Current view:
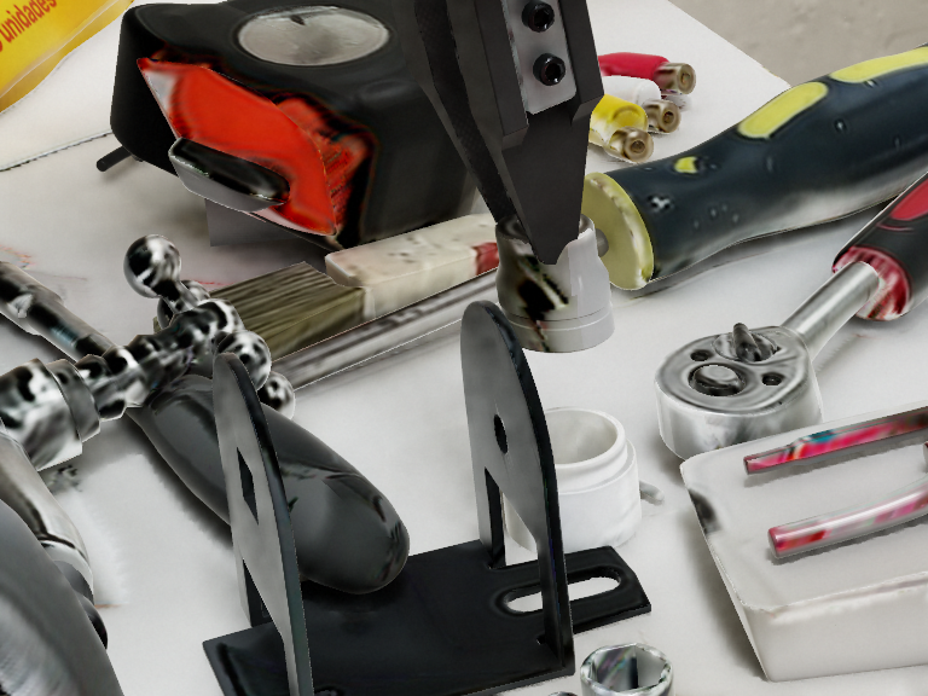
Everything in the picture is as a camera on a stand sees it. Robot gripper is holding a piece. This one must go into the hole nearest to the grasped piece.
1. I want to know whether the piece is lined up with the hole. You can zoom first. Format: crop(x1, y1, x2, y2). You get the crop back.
crop(450, 250, 850, 650)
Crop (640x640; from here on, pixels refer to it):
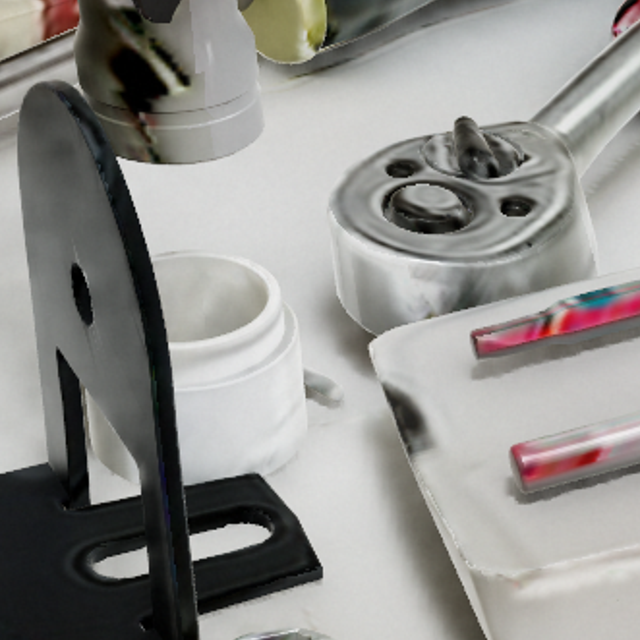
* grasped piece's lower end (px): [176, 131]
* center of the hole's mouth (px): [184, 297]
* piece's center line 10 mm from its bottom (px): [169, 54]
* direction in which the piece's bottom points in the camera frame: [0.09, 0.88, 0.46]
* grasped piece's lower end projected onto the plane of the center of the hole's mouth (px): [190, 347]
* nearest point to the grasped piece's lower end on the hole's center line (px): [170, 84]
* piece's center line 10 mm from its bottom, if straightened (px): [171, 54]
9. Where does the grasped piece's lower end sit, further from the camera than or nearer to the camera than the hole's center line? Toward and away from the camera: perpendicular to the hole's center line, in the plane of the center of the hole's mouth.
nearer
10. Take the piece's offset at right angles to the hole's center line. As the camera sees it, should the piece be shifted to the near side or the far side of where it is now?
the far side
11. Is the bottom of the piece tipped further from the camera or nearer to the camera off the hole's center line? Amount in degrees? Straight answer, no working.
0°
